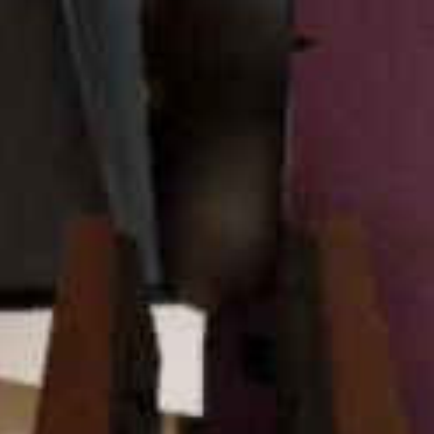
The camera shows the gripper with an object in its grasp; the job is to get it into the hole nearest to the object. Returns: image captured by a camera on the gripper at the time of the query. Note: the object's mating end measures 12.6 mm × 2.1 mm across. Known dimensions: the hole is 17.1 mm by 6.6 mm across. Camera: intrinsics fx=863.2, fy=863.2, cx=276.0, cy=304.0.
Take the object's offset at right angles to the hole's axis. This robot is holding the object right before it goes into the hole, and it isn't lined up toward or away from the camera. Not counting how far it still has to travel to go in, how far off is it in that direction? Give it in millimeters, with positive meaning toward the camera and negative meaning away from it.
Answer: +1.1 mm

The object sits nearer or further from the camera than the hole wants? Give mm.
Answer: Nearer, 1.1 mm.

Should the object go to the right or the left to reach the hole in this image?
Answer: The right

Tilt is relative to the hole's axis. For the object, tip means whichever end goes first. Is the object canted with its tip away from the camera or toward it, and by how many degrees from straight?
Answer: Tip toward the camera, 12°

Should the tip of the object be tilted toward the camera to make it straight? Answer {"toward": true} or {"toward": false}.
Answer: {"toward": false}
